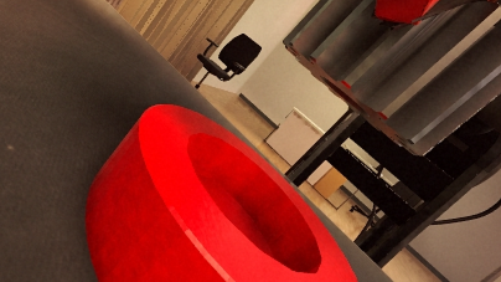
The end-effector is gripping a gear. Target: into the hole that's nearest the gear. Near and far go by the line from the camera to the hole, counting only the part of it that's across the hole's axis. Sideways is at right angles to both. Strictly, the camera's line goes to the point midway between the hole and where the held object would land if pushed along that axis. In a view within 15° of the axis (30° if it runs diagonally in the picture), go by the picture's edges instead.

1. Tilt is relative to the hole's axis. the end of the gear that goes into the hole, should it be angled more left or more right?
right
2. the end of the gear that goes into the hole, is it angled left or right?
left
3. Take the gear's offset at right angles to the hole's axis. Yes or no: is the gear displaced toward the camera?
No
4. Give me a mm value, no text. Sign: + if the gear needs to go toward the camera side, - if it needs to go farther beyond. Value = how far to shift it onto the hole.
5.2
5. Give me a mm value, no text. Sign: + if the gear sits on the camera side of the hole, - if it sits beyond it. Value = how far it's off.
-5.2
